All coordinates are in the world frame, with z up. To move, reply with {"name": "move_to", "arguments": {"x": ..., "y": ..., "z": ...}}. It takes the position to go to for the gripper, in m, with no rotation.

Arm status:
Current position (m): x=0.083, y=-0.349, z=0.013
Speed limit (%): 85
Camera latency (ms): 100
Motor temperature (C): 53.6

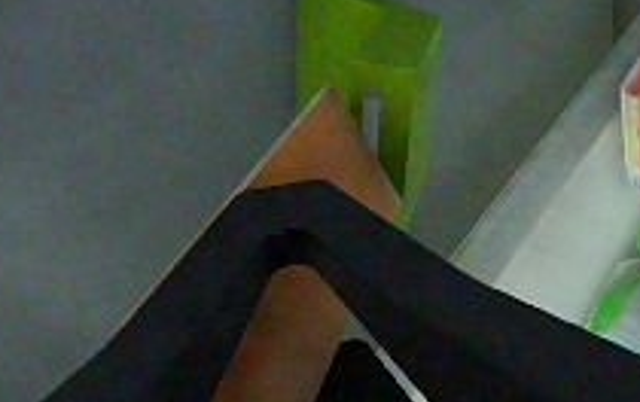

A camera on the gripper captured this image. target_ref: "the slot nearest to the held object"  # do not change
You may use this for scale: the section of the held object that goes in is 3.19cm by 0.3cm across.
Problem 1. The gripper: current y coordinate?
-0.349 m
